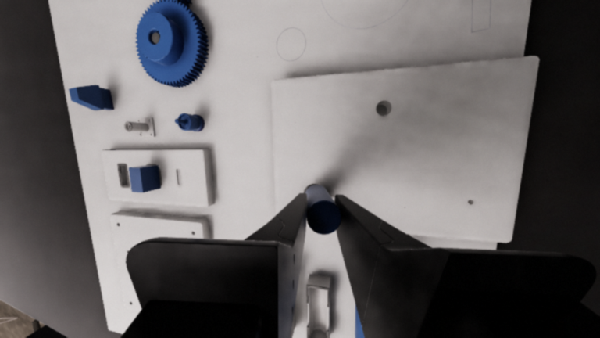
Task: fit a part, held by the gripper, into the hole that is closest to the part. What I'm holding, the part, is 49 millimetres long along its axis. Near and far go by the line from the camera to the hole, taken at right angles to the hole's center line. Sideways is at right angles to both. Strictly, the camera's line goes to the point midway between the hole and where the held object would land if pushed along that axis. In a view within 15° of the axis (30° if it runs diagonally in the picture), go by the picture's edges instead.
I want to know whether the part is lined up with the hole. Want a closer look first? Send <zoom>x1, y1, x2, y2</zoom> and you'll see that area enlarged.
<zoom>250, 160, 350, 260</zoom>
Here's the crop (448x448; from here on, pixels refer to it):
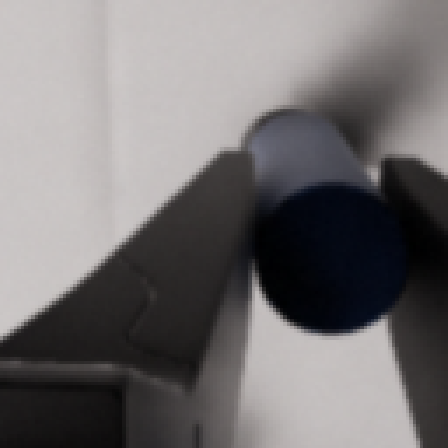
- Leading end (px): (298, 160)
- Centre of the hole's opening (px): (291, 159)
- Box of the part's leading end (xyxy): [247, 110, 348, 210]
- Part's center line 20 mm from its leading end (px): (309, 191)
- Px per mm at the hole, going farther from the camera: 5.9
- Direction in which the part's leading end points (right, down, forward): [0.01, -0.07, 1.00]
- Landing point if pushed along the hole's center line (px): (300, 156)
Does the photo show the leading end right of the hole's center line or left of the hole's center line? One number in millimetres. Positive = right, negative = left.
1.0
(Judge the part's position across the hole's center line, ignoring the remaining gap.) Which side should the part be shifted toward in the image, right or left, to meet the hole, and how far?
Left, 1.0 mm
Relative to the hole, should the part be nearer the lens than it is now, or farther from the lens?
Farther
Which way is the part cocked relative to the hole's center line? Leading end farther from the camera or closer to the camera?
Farther
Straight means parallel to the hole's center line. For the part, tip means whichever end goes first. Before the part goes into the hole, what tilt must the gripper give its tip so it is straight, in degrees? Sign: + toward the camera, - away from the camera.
+10°
